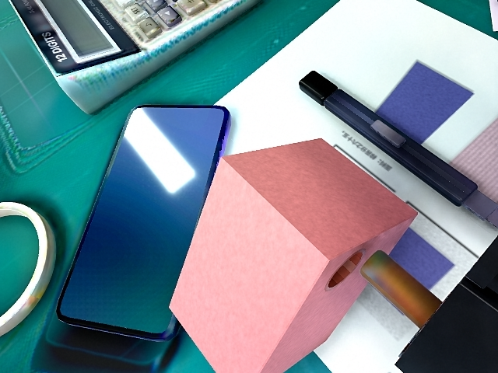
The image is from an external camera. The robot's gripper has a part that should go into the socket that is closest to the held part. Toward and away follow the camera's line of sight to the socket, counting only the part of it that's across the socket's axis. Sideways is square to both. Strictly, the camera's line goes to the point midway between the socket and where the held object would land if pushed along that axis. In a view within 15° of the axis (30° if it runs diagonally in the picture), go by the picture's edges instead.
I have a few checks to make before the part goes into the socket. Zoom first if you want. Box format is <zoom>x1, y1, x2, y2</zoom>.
<zoom>290, 150, 450, 310</zoom>
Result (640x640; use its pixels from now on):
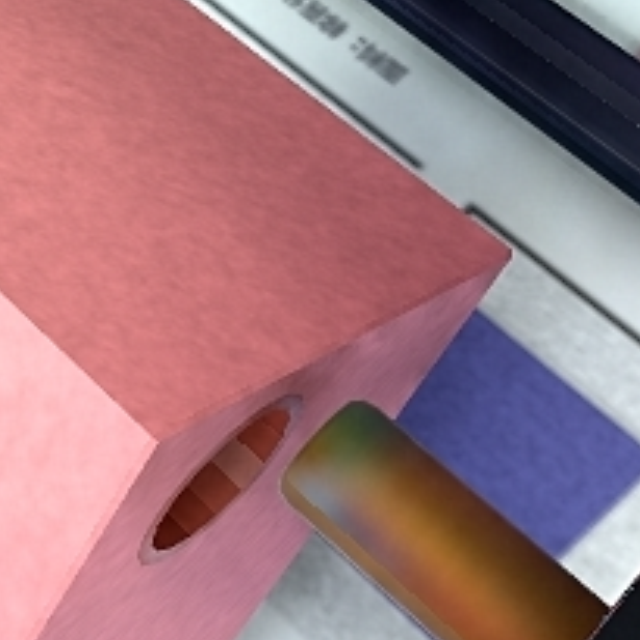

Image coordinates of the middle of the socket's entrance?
x=221, y=480

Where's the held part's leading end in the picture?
x=313, y=438

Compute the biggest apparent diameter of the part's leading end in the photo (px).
127

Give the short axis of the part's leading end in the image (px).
9

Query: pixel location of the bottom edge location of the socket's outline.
x=154, y=551

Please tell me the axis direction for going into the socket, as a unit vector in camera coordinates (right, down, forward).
[-0.63, -0.60, 0.49]

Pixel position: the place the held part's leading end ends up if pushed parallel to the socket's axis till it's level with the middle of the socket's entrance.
x=286, y=414

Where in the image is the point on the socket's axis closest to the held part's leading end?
x=248, y=505

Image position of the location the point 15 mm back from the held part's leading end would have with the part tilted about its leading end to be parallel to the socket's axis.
x=456, y=566

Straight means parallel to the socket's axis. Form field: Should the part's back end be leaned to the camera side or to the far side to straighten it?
The back end should be leaned 8° to the camera side.
